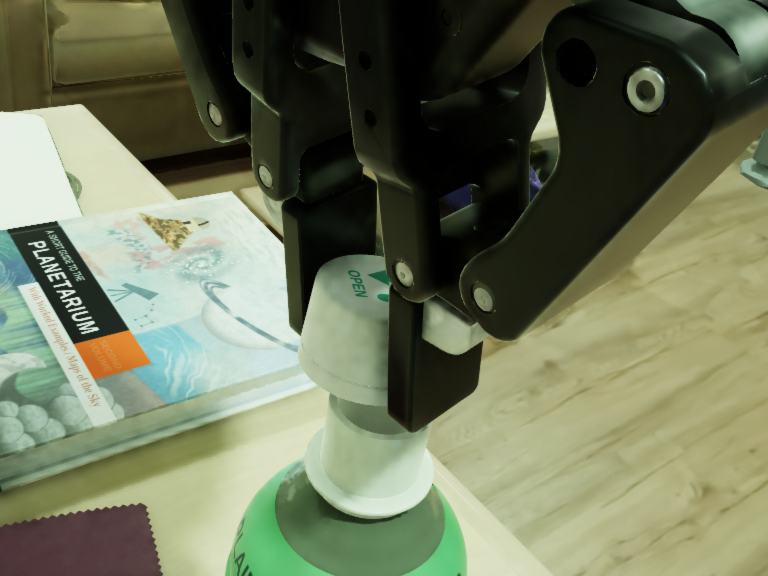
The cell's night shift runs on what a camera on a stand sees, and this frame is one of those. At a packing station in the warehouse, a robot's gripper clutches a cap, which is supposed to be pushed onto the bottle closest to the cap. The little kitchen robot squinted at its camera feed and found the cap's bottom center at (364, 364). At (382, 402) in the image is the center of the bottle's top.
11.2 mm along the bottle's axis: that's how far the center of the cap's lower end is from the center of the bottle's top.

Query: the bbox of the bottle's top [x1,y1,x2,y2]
[329, 367, 434, 440]
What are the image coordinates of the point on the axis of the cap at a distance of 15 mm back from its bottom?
(378, 308)
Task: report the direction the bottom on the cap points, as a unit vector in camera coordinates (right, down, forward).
[-0.22, 0.86, 0.47]
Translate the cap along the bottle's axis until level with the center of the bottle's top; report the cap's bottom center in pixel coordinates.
(357, 400)
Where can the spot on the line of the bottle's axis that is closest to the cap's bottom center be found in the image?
(389, 365)
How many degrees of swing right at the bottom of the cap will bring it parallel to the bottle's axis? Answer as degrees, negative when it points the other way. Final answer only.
3
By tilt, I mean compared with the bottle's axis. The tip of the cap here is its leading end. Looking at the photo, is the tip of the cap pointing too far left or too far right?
It's pointing too far left.
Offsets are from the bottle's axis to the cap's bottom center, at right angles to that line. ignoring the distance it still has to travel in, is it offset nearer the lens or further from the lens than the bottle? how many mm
nearer the lens, 1.2 mm
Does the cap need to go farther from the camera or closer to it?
Farther from the camera, by 1.2 mm.
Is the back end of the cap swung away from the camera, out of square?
Yes
